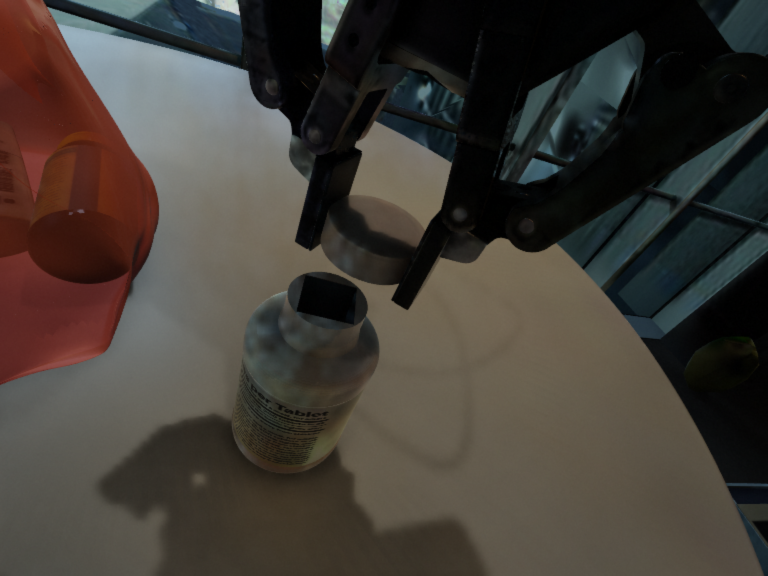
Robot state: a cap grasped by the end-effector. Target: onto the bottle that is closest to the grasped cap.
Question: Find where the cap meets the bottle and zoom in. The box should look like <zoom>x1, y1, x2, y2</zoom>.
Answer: <zoom>240, 160, 470, 390</zoom>
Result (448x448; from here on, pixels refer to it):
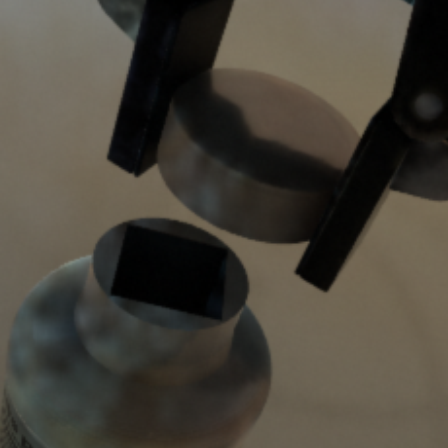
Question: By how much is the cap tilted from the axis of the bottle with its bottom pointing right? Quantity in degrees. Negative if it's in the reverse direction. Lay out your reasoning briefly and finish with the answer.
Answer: Bottom at [252, 175]
10 mm back along its center line: [268, 136]
If it were straight, that would be at [268, 135]
The difference has a component of 0.5 px right
At about 5.17 px/mm, that's 0.5 / 5.17 = 0.1 mm
Its top leans asin(0.1 / 10) = 1° that way, so its bottom points left
So: -1
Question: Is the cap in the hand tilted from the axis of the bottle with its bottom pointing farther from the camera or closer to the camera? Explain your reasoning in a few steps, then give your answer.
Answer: If it were straight, the cap would be seen about 57° from end-on
It's seen about 55° from end-on
Its top leans 57 - 55 = 2° closer to the camera, so its bottom points farther from the camera
So: Farther
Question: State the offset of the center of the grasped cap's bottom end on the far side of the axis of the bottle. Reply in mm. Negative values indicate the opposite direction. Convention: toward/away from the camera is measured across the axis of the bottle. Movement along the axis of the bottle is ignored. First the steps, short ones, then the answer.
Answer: Bottom at [252, 175], bottle at [173, 270]
Gap along the axis ≈ 15.0 mm
Pushed straight on, it lands at [231, 230]
Its miss has a component of 56.4 px farther from the camera
Scale that way ≈ 3.12 px/mm
Offset = 56.4 / 3.12 = 18.1 mm
So: 18.1
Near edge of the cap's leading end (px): [234, 234]
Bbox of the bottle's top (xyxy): [91, 217, 248, 330]
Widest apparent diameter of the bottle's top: 160 px
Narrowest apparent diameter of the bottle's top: 106 px
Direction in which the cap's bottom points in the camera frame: [-0.33, 0.70, 0.63]
